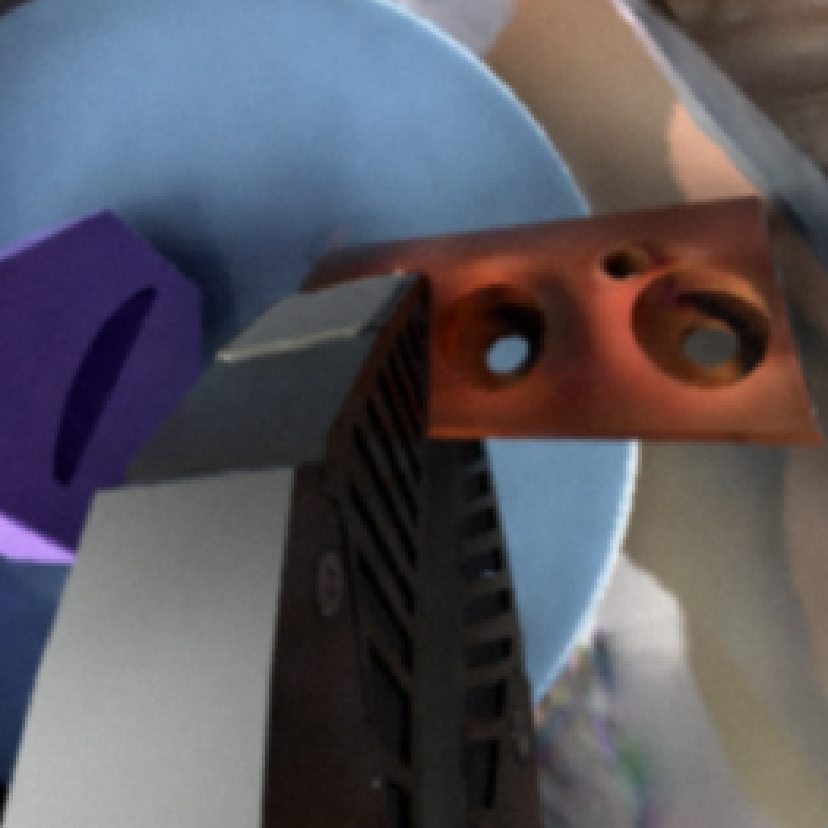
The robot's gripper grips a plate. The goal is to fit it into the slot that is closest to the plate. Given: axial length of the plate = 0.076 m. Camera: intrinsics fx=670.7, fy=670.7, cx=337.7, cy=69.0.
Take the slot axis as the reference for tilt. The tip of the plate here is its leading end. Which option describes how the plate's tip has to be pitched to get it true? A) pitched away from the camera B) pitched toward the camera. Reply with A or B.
A
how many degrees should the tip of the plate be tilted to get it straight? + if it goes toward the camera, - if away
-3°
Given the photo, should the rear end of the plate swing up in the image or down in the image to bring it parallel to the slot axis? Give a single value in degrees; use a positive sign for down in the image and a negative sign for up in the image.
-5
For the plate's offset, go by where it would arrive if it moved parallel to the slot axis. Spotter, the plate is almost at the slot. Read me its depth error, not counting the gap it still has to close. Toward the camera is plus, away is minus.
-18.4 mm
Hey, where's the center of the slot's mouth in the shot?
(101, 367)
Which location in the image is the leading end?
(298, 324)
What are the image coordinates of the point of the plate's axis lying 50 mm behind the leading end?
(581, 306)
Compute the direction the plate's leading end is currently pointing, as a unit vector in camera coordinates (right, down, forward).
[-0.85, 0.23, 0.47]
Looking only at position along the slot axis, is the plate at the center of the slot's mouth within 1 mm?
no
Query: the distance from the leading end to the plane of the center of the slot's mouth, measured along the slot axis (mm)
31.3 mm
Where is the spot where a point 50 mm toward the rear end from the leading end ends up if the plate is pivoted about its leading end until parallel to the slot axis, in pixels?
(570, 277)
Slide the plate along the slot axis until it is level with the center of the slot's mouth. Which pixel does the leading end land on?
(177, 345)
